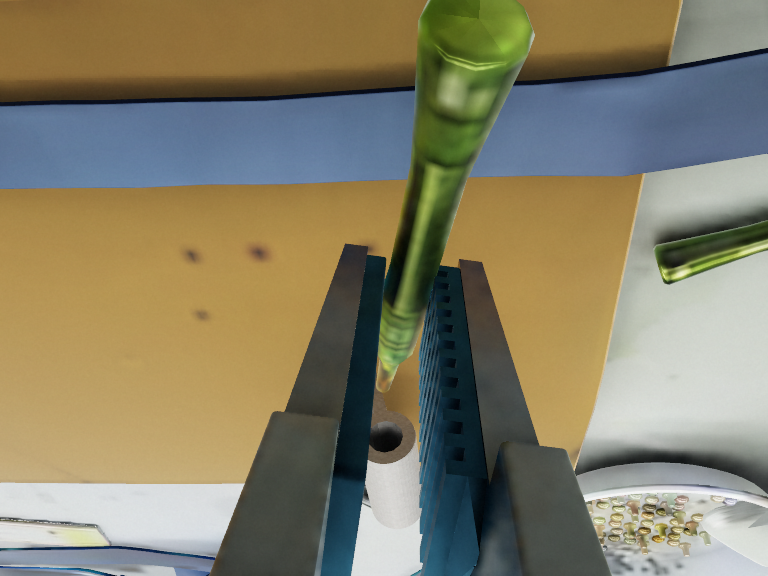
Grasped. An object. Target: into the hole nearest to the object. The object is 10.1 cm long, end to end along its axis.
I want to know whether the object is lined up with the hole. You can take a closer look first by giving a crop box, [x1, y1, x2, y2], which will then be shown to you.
[290, 240, 570, 520]
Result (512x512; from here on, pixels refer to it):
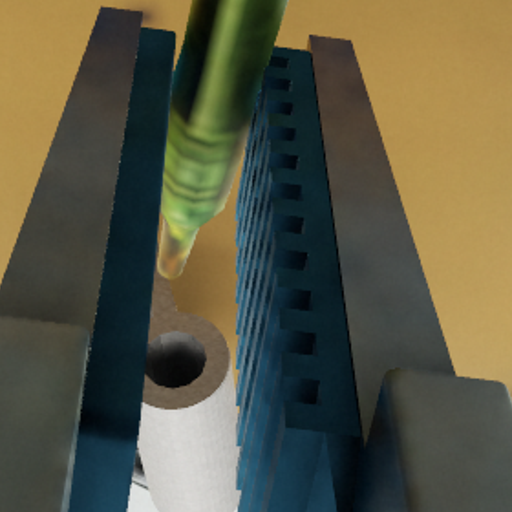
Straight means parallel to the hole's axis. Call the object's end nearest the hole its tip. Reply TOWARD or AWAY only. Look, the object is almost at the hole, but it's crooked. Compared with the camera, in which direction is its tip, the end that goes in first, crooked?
AWAY
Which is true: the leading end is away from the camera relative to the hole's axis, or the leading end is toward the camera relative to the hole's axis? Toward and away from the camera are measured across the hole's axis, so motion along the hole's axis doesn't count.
toward
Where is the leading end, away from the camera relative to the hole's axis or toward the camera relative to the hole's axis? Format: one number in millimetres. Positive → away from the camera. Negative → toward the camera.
-5
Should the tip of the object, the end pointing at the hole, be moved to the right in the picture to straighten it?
Yes
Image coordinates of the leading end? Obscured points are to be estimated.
(170, 266)
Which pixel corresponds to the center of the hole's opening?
(174, 359)
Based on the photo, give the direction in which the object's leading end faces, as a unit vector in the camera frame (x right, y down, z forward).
[-0.08, 0.45, 0.89]
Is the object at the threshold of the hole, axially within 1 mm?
no
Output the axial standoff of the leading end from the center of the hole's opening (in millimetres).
29
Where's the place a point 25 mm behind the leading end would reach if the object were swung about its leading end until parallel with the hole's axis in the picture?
(146, 130)
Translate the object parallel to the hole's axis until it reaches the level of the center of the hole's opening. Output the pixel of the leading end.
(192, 389)
